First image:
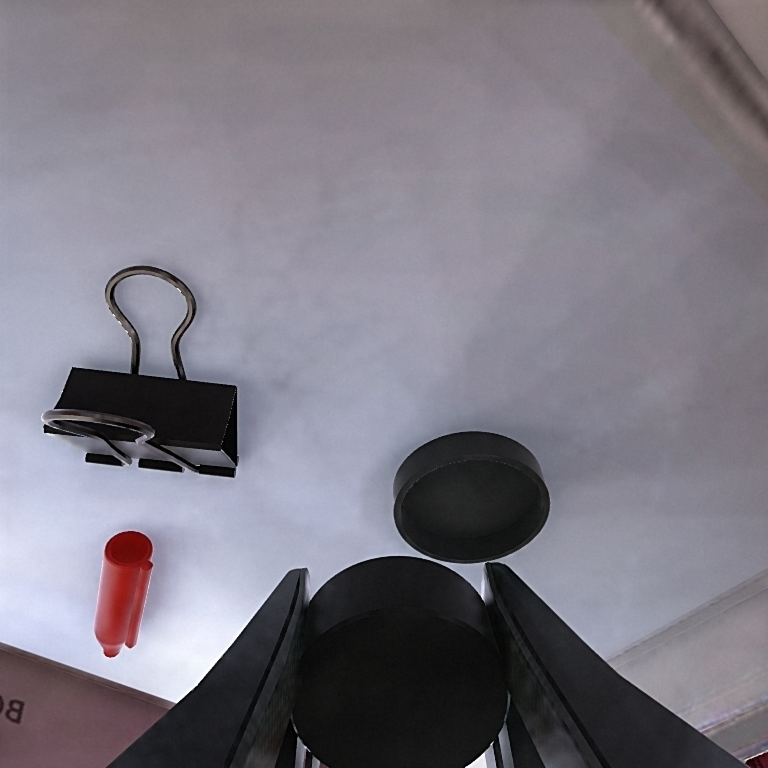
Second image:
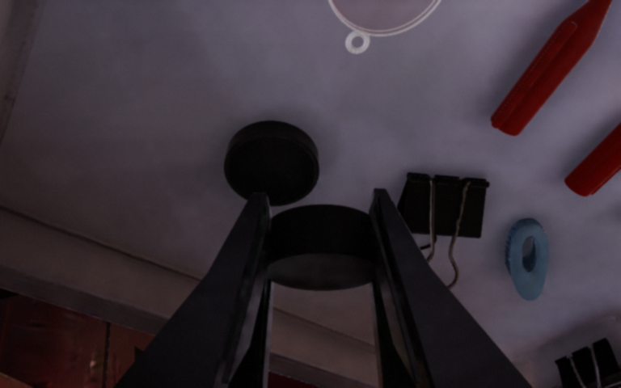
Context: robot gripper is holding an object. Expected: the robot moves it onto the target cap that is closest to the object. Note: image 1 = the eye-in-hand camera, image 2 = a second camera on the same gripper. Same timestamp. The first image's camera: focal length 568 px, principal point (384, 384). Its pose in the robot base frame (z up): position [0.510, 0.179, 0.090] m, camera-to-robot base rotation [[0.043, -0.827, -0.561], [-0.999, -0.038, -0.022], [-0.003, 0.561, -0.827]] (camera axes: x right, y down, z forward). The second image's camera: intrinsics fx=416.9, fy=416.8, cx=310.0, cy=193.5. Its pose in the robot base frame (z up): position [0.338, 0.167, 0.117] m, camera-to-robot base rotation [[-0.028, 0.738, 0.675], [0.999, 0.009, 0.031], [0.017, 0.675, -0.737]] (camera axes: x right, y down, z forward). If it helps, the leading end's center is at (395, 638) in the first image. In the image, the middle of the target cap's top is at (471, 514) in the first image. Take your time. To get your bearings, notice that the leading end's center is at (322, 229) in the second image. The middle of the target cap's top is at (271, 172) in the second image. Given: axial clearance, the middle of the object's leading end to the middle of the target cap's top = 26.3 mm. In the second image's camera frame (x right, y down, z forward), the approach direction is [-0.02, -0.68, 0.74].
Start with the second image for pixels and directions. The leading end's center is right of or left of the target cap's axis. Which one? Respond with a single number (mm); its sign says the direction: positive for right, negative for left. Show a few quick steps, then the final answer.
Leading end at (322, 229), target cap at (271, 172)
Gap along the axis ≈ 26.3 mm
Pushed straight on, it lands at (319, 170)
Its miss has a component of 47.2 px right
Scale that way ≈ 3.05 px/mm
Offset = 47.2 / 3.05 = 15.5 mm
Final answer: 15.5

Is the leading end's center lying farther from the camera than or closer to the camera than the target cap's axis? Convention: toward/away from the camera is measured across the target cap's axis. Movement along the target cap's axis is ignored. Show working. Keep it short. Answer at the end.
The second image: leading end at (322, 229), target cap at (271, 172)
The first image: leading end at (395, 638), target cap at (471, 514)
Let g be the gap along the axis, d the offset away from the second image's camera, and s the offset to the right in the second image
s ≈ 15.5 mm
In the second image it looks 14.6 mm out along the axis: 0.64 g + 0.77 d - 0.07 s = 14.6
In the first image it looks 17.8 mm out along the axis: 0.74 g - 0.65 d - 0.17 s = 17.8
Solving: g = 26.3 mm, d = -1.5 mm
Final answer: Closer

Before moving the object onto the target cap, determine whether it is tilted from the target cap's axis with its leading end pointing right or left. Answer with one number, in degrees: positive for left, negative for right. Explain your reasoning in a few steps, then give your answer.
Leading end at (322, 229)
10 mm back along its center line: (322, 263)
If it were straight, that would be at (323, 257)
The difference has a component of 0.4 px left
At about 3.75 px/mm, that's 0.4 / 3.75 = 0.1 mm
Its rear end leans asin(0.1 / 10) = 1° that way, so its leading end points right
Final answer: -1

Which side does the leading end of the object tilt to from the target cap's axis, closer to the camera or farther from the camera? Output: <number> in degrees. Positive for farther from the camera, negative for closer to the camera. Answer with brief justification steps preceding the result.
If it were straight, the object would be seen about 47° from end-on
It's seen about 66° from end-on
Its rear end leans 66 - 47 = 19° farther from the camera, so its leading end points closer to the camera
Final answer: -19
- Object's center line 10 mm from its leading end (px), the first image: (398, 687)
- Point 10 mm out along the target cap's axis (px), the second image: (270, 193)
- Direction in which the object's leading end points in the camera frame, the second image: [0.01, -0.87, 0.49]
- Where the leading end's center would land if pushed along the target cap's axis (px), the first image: (394, 516)

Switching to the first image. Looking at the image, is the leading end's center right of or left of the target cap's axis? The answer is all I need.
Left

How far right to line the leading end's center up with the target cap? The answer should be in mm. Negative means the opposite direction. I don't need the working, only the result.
15.5
